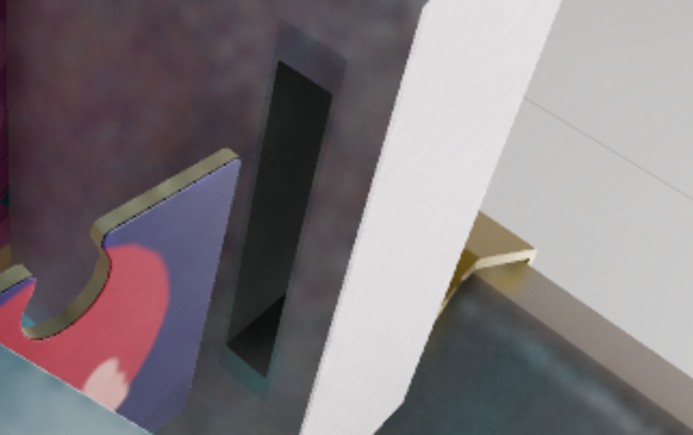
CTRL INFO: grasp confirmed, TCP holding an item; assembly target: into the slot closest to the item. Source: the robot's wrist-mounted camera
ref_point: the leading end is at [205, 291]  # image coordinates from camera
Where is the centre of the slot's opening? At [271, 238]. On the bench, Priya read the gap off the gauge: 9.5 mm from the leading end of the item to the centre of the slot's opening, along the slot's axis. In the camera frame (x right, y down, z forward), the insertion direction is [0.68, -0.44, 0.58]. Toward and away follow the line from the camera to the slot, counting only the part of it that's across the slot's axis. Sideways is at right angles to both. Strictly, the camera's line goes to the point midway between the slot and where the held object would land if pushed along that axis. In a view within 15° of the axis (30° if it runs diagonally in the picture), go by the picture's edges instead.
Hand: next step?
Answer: Swing the item's back end 5 degrees toward the bottom of the picture, pivoting on its leading end. Move the item 4 mm toward the viewer. Then slide it straight in.
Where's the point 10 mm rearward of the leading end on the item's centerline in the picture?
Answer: [140, 334]
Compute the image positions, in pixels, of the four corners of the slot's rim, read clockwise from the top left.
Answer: [278, 59], [333, 94], [266, 379], [225, 345]
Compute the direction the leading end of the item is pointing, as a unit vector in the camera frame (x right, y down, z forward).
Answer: [0.73, -0.37, 0.58]
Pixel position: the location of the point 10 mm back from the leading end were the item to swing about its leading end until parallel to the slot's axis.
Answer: [144, 341]
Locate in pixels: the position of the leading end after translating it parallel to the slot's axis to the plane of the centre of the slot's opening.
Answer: [258, 248]
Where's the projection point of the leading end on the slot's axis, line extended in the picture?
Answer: [218, 281]
